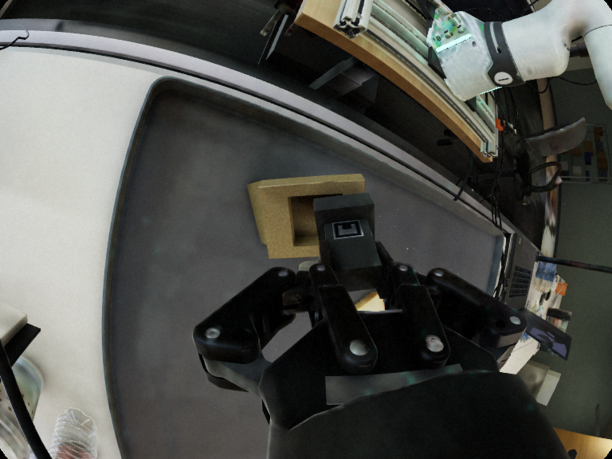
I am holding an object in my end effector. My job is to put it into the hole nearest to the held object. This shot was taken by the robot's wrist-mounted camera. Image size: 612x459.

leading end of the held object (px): [343, 218]
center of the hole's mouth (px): [317, 221]
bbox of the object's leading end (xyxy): [313, 191, 370, 243]
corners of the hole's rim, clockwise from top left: [287, 196], [344, 193], [345, 244], [293, 246]
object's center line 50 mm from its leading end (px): [352, 261]
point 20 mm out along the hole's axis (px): [317, 232]
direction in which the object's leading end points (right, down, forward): [0.02, -0.56, 0.83]
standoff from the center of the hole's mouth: 6.6 mm
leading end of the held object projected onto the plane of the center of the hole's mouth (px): [343, 215]
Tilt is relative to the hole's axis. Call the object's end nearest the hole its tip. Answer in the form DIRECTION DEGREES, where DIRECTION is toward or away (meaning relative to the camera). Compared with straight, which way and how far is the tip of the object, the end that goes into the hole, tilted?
toward 8.4
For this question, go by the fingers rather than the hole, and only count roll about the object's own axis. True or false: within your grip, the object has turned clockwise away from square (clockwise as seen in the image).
False
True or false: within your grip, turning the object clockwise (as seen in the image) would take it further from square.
False
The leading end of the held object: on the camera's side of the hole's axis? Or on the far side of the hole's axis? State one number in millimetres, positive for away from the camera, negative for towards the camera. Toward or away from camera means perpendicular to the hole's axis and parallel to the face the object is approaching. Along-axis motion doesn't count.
-2.6
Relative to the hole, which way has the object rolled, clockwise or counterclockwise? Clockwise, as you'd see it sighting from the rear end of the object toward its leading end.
counterclockwise
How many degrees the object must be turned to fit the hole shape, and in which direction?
4.1° clockwise
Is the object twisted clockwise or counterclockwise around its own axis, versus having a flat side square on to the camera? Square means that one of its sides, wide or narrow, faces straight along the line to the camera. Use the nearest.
clockwise
